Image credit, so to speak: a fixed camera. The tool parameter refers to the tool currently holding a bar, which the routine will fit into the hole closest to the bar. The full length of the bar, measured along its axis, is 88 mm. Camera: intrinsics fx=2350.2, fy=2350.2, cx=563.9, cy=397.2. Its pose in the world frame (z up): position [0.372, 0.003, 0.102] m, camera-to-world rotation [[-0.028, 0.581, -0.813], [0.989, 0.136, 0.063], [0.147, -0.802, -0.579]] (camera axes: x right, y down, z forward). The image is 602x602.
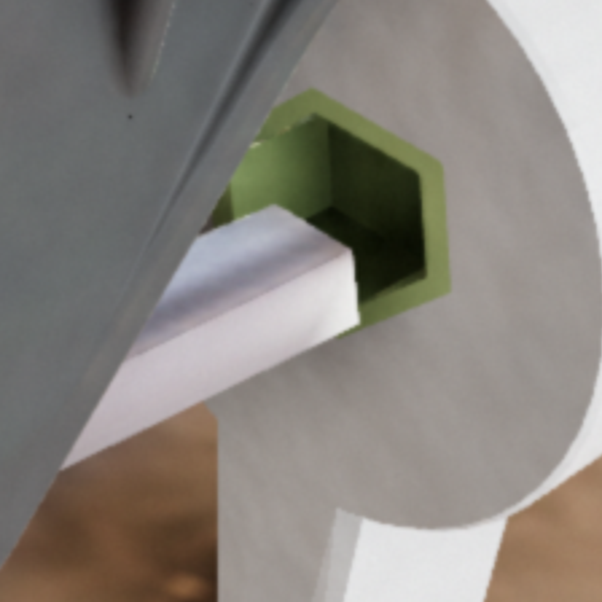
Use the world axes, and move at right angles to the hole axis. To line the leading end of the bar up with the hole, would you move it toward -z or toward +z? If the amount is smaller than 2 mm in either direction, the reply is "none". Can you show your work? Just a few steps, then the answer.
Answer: Move toward the bottom of the picture ≈ -2.3 mm, along [0.41, 0.58, -0.70]
Move further from the camera ≈ -2.5 mm, along [-0.41, -0.57, -0.71]
z: -2.3 × -0.7 + -2.5 × -0.71 = 3.4 mm
So: +z
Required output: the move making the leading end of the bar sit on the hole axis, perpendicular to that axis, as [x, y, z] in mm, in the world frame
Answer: [0.1, 0.1, 3.4]
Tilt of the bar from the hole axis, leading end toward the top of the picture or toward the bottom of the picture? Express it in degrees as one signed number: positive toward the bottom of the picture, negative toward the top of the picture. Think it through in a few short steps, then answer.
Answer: Leading end at (292, 272)
10 mm back along its center line: (187, 319)
If it were straight, that would be at (186, 327)
The difference has a component of 6.8 px toward the top of the picture
At about 15.66 px/mm, that's 6.8 / 15.66 = 0.4 mm
Its back end leans asin(0.4 / 10) = 2° that way, so its leading end points toward the bottom of the picture
So: 2
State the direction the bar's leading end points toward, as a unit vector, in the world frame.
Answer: [-0.81, 0.58, -0.07]
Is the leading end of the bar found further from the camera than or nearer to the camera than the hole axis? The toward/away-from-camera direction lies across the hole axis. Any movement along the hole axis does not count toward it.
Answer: Further
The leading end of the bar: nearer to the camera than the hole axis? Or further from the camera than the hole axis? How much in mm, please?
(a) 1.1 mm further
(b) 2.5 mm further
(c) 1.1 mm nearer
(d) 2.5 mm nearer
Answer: b
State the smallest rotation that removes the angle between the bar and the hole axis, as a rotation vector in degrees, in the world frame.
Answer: [2, 3, 0]
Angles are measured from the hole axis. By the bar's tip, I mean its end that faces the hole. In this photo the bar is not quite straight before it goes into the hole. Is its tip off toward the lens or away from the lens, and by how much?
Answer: Away from the lens, 3°
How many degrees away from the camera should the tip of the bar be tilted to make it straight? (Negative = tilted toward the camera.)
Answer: -3°
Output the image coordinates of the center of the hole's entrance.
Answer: (325, 216)
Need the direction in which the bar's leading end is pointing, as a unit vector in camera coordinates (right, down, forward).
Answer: [0.58, -0.34, 0.74]
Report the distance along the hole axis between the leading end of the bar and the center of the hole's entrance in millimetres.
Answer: 2.8 mm
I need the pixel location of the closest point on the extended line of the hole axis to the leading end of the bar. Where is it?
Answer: (297, 230)
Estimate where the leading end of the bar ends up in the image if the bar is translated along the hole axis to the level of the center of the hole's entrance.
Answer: (319, 258)
